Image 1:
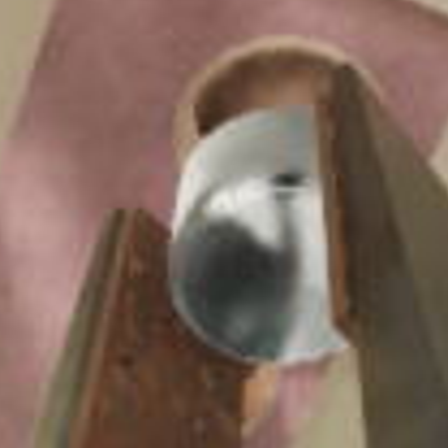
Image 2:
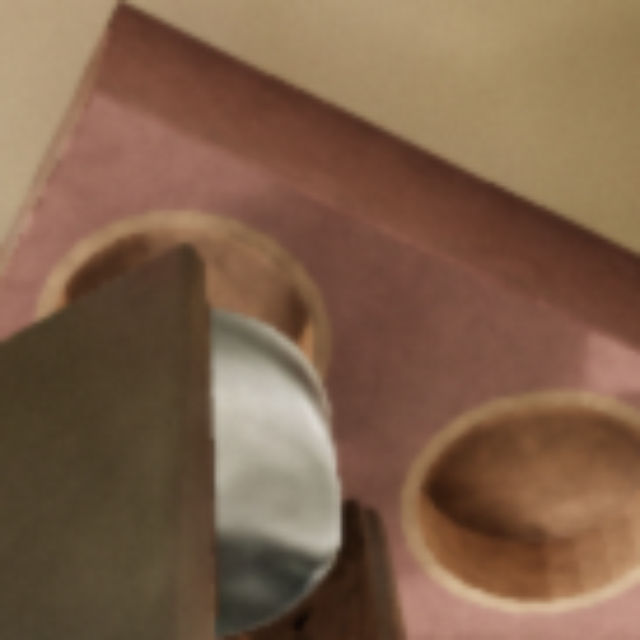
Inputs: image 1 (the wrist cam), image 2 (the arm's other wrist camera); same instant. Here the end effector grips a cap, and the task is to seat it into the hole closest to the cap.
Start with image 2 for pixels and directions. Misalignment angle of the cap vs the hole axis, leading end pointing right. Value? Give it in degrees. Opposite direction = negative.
-4

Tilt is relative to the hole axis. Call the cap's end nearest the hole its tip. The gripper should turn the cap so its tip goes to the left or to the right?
So the tip goes to the right.

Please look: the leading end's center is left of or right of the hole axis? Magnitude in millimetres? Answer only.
Right, 2 mm

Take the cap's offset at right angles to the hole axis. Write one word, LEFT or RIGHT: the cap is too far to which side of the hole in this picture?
RIGHT

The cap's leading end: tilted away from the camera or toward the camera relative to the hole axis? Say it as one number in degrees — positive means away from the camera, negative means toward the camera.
1

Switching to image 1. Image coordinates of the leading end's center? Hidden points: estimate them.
(282, 198)

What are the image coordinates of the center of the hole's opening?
(284, 138)

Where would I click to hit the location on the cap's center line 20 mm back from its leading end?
(284, 282)

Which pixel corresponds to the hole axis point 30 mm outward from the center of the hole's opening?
(283, 236)

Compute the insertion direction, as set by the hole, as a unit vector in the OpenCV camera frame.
[-0.11, -0.37, 0.92]

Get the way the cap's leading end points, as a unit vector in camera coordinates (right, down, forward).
[-0.12, -0.43, 0.89]

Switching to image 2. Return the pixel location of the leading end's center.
(190, 425)

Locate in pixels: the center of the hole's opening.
(181, 344)

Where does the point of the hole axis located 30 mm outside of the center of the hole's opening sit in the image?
(159, 502)

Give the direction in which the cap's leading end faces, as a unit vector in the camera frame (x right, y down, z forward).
[0.04, -0.59, 0.81]

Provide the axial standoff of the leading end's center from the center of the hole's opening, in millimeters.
16 mm

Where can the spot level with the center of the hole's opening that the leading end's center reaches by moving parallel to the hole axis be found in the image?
(200, 347)

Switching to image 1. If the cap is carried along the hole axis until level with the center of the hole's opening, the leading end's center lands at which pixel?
(283, 150)
